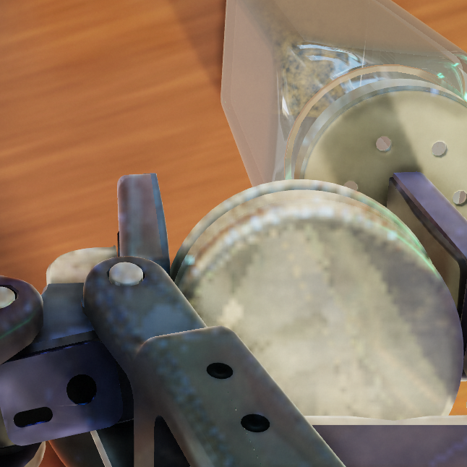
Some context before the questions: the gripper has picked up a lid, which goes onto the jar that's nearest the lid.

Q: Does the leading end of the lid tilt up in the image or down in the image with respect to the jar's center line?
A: Down
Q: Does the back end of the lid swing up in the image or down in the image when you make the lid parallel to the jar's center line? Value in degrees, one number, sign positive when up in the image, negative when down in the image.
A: -7
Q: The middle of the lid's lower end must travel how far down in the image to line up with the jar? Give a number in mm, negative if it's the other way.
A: -9.5
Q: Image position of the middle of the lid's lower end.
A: (303, 319)
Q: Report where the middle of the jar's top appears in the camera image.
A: (404, 195)
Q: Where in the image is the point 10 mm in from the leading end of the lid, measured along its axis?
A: (319, 348)
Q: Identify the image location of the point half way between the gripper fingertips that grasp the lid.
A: (264, 214)
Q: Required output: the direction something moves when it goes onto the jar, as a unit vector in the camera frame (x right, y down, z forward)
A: [-0.01, -0.29, 0.96]
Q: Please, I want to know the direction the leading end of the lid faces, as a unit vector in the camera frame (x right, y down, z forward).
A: [0.00, -0.18, 0.98]
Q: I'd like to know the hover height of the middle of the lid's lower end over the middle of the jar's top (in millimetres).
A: 28.4 mm
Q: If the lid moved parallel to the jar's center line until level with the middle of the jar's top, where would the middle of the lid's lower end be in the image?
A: (267, 240)
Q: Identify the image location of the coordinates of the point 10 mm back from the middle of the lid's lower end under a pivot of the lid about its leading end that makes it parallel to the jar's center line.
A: (319, 355)
